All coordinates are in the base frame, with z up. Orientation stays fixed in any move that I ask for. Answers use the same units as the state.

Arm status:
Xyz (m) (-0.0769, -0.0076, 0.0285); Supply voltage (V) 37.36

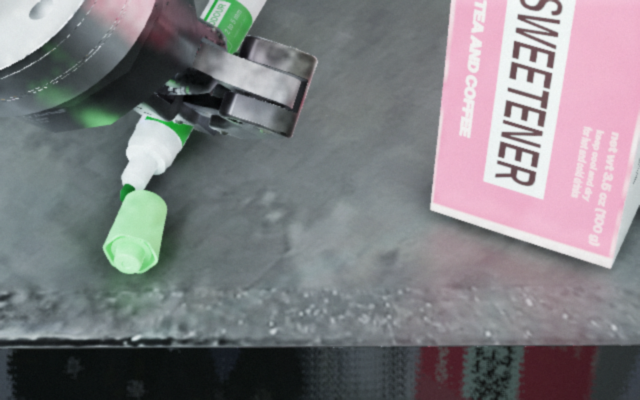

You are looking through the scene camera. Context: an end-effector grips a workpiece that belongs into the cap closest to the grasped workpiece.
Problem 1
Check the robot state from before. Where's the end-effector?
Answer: (-0.0769, -0.0076, 0.0285)
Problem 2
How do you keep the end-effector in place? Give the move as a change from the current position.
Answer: (0.0000, 0.0000, 0.0000)
